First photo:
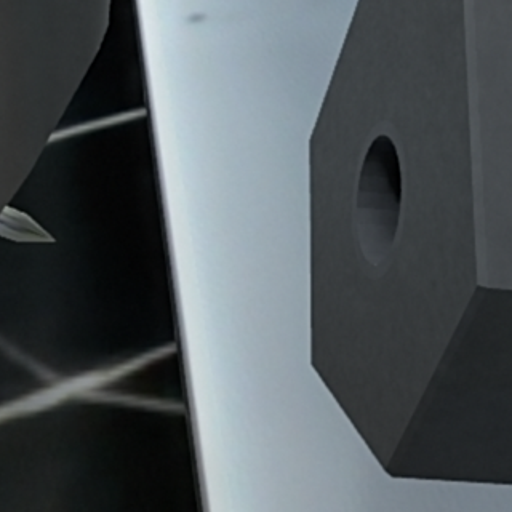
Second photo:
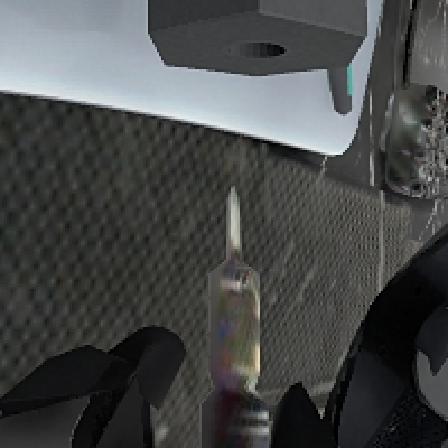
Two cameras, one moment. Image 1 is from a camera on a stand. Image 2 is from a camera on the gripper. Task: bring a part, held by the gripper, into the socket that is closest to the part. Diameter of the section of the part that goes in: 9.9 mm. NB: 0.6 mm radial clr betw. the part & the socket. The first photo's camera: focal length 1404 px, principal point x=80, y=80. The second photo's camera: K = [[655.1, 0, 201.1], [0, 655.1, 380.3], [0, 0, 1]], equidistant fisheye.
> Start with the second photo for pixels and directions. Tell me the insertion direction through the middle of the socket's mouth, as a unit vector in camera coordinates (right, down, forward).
[0.00, -0.98, -0.22]
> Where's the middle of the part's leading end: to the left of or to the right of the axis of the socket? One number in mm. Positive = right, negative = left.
-4.9
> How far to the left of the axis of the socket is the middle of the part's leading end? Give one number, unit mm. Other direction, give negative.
4.9
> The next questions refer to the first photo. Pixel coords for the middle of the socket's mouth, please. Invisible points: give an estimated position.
x=377, y=199
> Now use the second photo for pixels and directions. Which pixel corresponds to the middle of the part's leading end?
x=233, y=184
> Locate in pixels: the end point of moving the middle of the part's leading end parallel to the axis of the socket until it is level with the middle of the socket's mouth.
x=232, y=56
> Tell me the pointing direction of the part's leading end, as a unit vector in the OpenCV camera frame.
[0.00, -1.00, 0.07]
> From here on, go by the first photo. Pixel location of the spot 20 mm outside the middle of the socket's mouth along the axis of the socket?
x=148, y=179
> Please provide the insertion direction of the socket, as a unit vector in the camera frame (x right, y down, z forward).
[0.99, 0.10, 0.12]
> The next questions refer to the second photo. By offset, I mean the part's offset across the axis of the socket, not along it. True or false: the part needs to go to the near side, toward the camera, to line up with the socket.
True
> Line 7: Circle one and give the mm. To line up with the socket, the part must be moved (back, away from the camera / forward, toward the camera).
Forward, toward the camera, 4.8 mm
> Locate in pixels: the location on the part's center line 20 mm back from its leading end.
x=233, y=281
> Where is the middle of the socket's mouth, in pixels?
x=257, y=50
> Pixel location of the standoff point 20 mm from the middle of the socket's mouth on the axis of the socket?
x=258, y=148
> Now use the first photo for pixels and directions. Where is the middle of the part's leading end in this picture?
x=56, y=241
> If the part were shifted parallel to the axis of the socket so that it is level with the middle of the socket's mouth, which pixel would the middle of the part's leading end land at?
x=359, y=266
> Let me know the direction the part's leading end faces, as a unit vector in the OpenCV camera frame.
[0.93, 0.36, 0.03]
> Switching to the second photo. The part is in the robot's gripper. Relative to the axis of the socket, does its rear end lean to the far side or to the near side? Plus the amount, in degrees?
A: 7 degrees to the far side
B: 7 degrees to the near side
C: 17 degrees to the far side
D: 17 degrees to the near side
D
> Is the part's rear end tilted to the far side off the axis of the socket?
no
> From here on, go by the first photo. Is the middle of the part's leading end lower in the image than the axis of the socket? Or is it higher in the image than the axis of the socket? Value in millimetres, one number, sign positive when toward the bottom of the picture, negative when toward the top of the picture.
5.8
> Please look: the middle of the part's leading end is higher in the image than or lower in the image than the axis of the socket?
lower
